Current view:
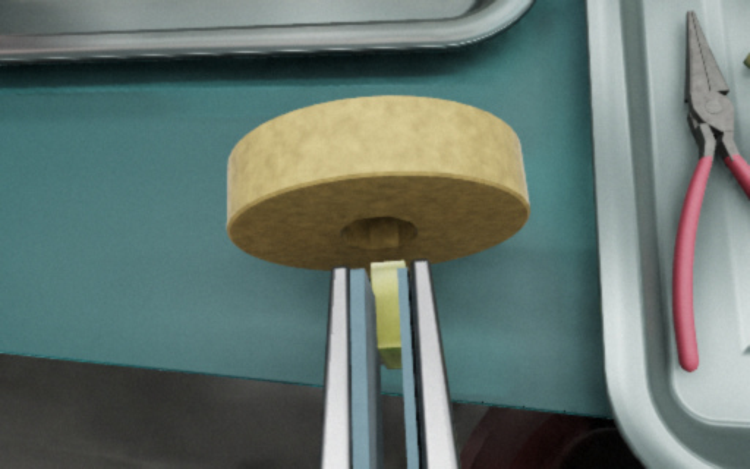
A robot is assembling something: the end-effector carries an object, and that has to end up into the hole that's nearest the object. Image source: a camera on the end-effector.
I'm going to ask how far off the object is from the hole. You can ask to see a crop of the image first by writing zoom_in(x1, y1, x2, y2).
zoom_in(250, 170, 530, 450)
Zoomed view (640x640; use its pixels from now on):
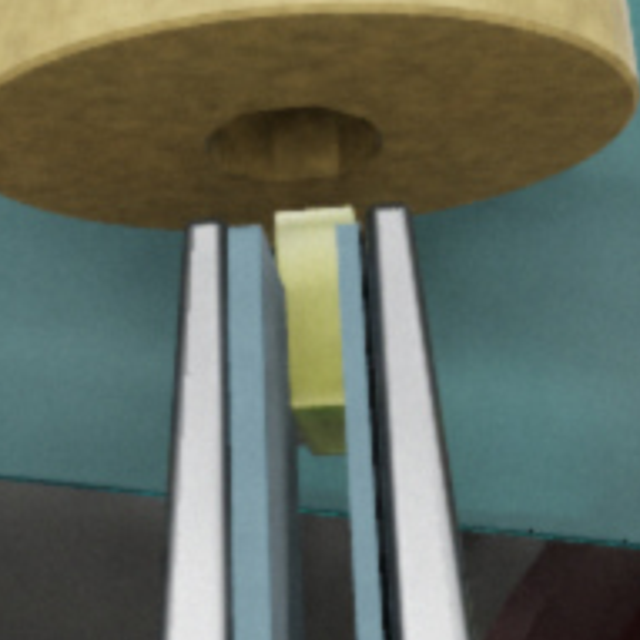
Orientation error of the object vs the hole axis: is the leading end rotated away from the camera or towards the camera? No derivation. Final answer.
Away
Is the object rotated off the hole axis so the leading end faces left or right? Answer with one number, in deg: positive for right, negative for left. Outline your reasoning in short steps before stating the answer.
Leading end at x=326, y=247
20 mm back along its center line: x=336, y=428
If it were straight, that would be at x=339, y=431
The difference has a component of 3.3 px left
At about 9.5 px/mm, that's 3.3 / 9.5 = 0.3 mm
Its tail end leans asin(0.3 / 20) = 1° that way, so its leading end points right
=> 1
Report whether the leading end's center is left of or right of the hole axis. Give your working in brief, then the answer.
Leading end at x=326, y=247, hole at x=294, y=146
Gap along the axis ≈ 12.1 mm
Pushed straight in, it lands at x=318, y=143
Its miss has a component of 24.3 px right
Scale that way ≈ 8.84 px/mm
Offset = 24.3 / 8.84 = 2.7 mm
=> Right
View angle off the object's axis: 71 deg
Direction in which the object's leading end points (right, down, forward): [-0.04, -0.92, 0.39]
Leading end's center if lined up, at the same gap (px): x=301, y=250
